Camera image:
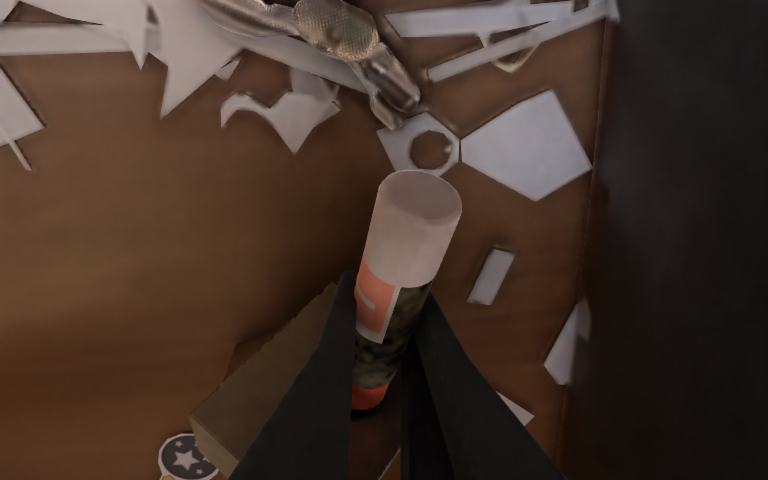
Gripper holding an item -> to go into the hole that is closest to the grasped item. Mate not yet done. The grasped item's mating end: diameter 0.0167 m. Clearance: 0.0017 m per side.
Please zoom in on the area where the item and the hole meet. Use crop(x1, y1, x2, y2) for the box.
crop(250, 240, 490, 480)
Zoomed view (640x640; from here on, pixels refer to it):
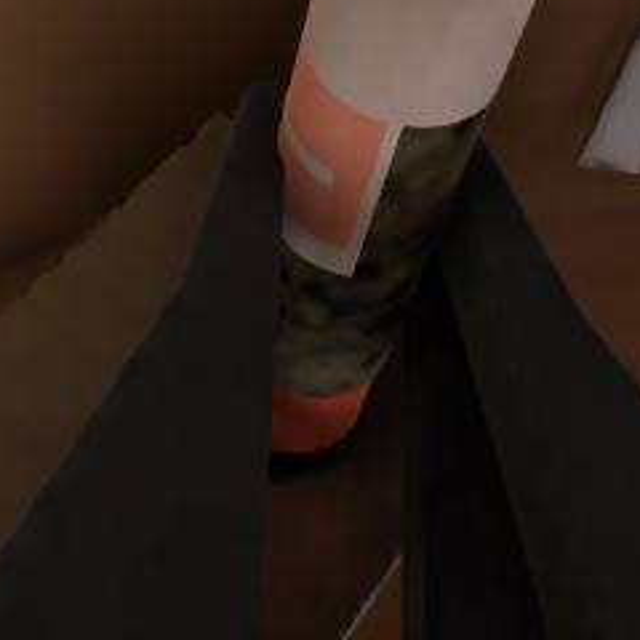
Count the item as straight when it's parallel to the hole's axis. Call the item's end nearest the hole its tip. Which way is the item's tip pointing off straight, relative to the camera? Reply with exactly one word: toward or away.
toward
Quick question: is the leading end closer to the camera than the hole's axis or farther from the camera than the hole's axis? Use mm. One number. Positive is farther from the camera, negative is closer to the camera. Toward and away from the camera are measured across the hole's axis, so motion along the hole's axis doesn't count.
-0.3
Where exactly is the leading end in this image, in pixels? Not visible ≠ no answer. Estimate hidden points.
(293, 391)
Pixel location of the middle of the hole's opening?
(276, 395)
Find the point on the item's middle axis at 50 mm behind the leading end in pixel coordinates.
(376, 132)
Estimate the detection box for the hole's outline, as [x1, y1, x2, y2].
[195, 320, 357, 476]
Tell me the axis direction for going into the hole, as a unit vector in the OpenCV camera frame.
[-0.19, 0.65, 0.73]
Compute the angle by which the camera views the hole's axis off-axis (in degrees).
25.6 degrees
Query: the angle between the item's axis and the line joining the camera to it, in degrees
29.9 degrees
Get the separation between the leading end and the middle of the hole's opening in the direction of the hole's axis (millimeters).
3.1 mm
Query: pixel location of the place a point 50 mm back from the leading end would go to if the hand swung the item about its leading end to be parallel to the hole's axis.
(372, 161)
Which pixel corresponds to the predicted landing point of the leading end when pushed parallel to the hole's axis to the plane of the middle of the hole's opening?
(289, 401)
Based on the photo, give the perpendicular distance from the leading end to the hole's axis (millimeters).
1.8 mm
